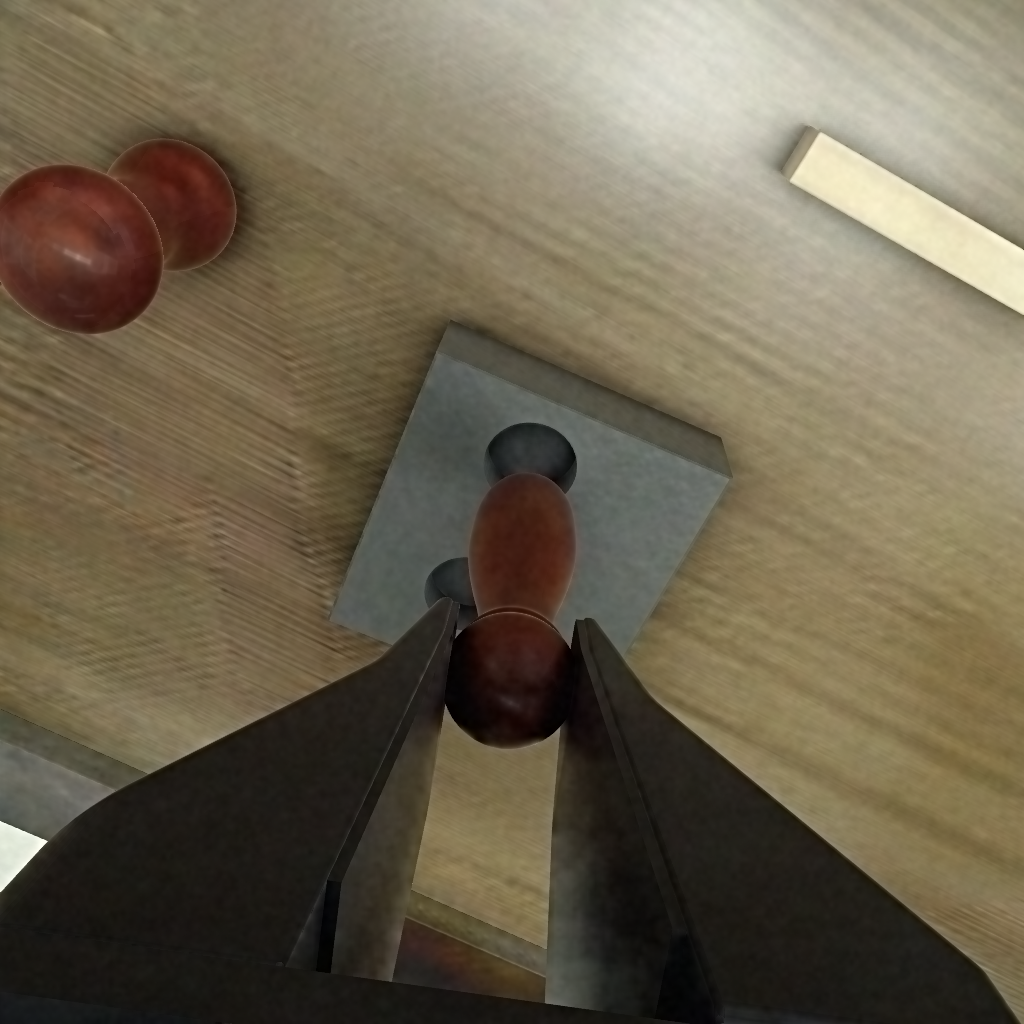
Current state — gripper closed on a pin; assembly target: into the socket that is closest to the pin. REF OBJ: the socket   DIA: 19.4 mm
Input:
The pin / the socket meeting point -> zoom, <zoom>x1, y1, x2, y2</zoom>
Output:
<zoom>280, 280, 810, 810</zoom>
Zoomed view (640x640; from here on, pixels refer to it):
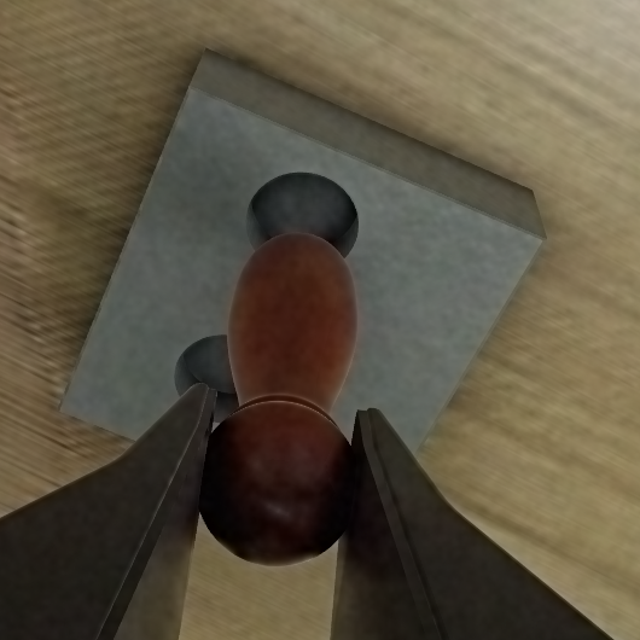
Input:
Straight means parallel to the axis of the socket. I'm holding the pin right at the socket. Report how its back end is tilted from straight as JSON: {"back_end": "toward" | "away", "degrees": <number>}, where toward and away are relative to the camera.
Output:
{"back_end": "toward", "degrees": 7.5}
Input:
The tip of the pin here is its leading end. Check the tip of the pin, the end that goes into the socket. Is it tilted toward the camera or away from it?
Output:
Away from it
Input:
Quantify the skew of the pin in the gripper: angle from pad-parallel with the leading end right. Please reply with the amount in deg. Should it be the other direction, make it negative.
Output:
+0.6
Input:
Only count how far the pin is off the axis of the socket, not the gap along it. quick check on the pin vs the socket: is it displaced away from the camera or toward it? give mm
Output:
away from the camera, 2 mm
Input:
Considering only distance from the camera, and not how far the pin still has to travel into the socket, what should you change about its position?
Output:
Move it closer to the camera
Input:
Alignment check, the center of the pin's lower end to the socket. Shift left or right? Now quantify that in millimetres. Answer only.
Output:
0 mm
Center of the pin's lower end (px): (297, 279)
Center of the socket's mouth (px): (302, 224)
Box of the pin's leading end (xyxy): [245, 229, 350, 328]
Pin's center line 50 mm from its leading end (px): (282, 423)
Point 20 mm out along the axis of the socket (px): (295, 278)
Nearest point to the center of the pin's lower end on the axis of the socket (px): (295, 270)
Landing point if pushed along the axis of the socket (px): (303, 233)
